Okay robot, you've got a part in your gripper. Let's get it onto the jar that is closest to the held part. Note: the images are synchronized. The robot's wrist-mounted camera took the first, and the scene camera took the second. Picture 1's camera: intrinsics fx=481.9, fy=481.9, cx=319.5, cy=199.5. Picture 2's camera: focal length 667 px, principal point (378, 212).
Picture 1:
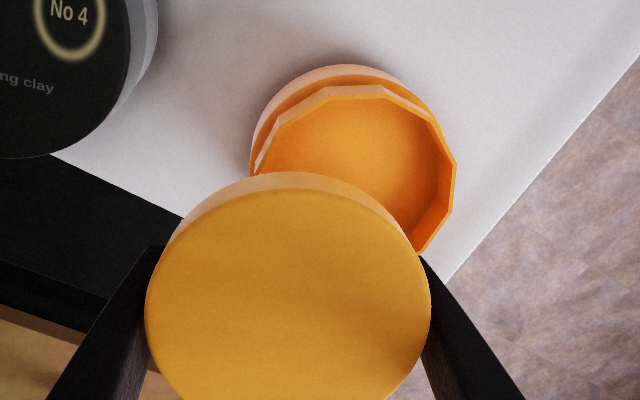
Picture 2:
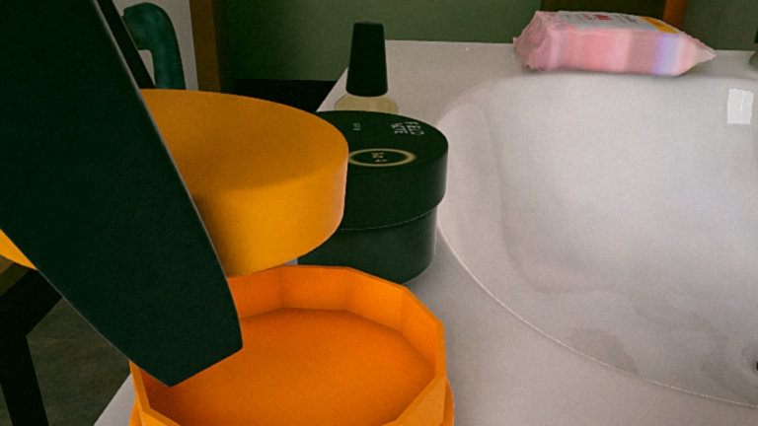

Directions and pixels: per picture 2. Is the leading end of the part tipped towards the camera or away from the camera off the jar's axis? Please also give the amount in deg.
towards, 1°
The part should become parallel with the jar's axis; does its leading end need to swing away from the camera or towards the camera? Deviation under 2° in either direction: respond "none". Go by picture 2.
none
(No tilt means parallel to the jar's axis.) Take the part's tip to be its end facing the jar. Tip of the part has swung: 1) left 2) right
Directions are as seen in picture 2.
1
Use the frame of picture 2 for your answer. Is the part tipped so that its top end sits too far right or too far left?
right
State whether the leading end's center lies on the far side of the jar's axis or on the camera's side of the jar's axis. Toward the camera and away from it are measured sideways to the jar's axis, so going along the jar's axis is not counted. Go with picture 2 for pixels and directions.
far side
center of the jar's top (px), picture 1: (356, 194)
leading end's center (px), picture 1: (289, 293)
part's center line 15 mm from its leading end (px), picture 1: (291, 323)
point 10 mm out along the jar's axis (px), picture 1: (361, 208)
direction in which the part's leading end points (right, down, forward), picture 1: [-0.08, -0.34, 0.94]
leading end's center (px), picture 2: (171, 202)
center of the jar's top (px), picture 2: (293, 339)
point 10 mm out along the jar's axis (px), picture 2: (291, 299)
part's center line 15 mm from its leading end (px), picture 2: (169, 135)
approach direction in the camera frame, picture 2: [-0.01, 0.91, 0.42]
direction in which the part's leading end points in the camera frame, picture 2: [-0.10, 0.92, 0.38]
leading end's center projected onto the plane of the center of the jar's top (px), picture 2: (185, 306)
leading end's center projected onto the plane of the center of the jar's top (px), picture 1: (288, 246)
